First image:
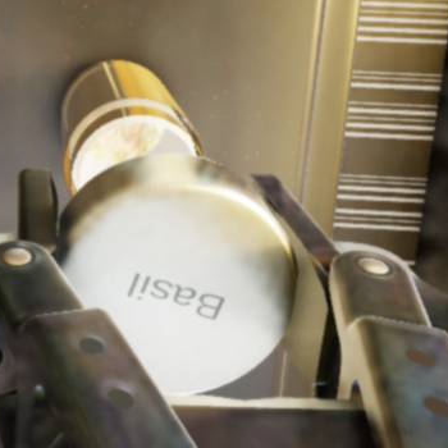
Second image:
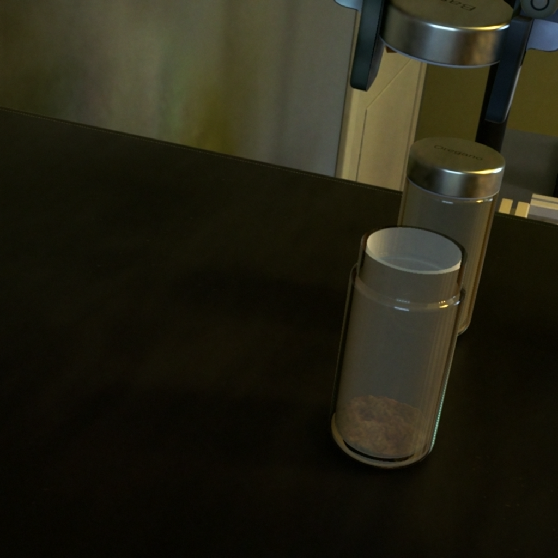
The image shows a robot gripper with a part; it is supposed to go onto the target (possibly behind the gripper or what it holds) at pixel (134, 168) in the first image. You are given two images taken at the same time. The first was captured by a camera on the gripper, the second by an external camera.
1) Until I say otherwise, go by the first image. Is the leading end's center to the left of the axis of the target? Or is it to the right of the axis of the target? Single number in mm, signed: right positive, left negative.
-0.6
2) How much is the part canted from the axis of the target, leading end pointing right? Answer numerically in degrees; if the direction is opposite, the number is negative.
0
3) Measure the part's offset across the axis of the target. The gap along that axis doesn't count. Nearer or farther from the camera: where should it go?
farther
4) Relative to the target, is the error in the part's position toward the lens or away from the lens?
Toward the lens
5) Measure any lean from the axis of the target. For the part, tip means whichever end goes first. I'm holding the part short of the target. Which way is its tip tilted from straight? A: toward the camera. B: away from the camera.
A
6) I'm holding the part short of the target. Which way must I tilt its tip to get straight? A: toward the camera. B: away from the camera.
B
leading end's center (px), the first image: (161, 256)
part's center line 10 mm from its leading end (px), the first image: (171, 284)
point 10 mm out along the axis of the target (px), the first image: (138, 178)
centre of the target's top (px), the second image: (409, 276)
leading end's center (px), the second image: (442, 42)
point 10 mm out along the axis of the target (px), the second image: (413, 253)
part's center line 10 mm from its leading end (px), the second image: (448, 13)
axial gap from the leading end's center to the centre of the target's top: 86.2 mm
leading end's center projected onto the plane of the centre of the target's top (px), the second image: (403, 264)
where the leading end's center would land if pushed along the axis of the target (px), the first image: (122, 139)
